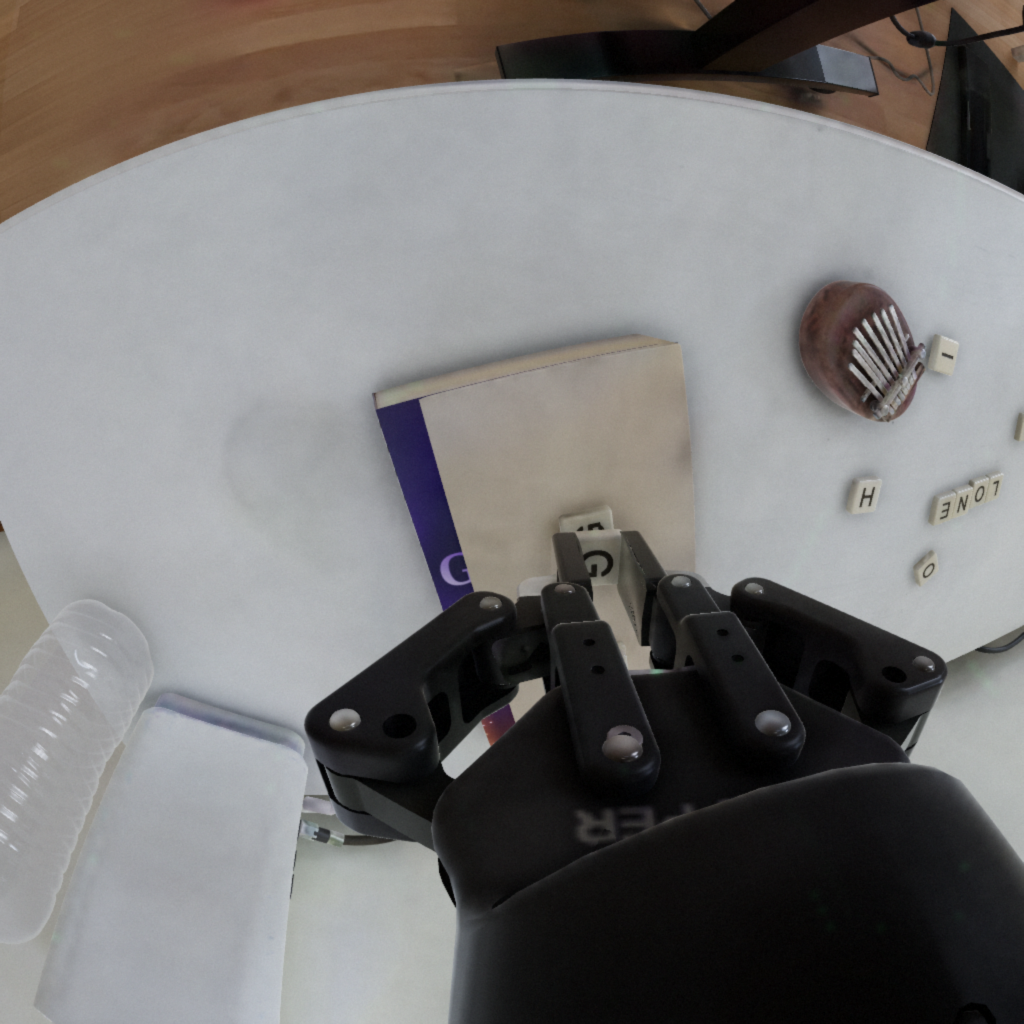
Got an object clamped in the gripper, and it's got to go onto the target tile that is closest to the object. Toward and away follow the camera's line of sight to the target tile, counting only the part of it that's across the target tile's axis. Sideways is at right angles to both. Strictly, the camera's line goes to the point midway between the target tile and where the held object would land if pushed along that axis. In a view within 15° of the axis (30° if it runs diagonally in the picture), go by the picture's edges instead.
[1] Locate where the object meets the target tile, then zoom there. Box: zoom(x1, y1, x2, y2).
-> zoom(530, 460, 650, 580)
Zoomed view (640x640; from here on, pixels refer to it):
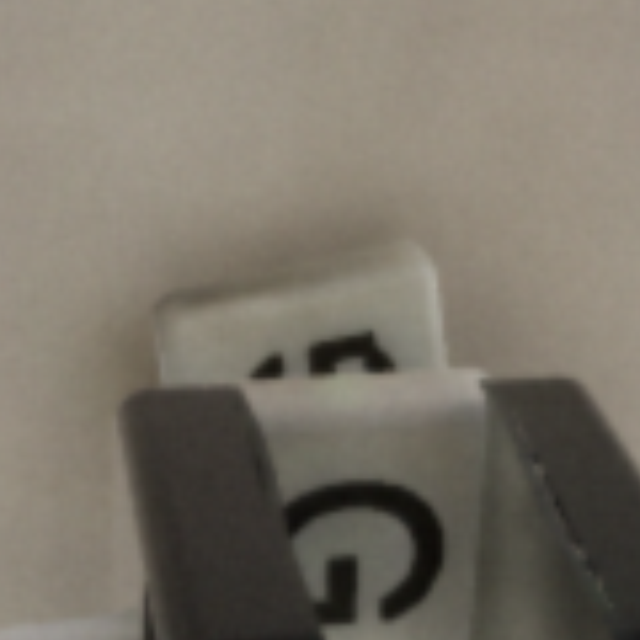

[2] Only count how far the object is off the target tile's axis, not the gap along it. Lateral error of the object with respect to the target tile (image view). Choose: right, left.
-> Left

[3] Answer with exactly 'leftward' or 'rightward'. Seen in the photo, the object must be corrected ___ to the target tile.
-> rightward

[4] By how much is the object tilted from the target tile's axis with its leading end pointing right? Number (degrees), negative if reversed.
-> 5

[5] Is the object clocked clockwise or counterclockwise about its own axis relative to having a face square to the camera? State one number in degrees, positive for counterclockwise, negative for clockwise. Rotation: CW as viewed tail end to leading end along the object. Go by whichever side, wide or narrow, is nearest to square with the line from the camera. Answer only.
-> -16

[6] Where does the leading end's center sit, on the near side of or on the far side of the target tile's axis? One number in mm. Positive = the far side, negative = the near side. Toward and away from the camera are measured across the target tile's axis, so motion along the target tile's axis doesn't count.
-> -3

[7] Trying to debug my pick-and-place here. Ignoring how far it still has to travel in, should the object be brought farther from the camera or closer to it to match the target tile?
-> Farther

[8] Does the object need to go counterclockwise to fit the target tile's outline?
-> Yes

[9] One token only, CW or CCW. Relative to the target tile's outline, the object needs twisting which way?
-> CCW

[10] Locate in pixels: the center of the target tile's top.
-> (316, 414)

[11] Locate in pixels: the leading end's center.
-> (336, 506)

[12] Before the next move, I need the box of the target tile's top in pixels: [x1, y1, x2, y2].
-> [157, 258, 465, 564]

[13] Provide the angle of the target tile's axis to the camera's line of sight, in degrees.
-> 33°

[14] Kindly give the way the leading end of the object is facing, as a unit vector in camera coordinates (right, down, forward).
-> [-0.02, -0.45, 0.89]

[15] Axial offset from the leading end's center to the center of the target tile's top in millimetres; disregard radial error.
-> 15 mm

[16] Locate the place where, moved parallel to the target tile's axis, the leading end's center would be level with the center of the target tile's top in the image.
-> (283, 395)

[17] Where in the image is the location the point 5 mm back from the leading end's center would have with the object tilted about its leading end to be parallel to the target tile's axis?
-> (355, 547)

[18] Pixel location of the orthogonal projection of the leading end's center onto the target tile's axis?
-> (371, 526)
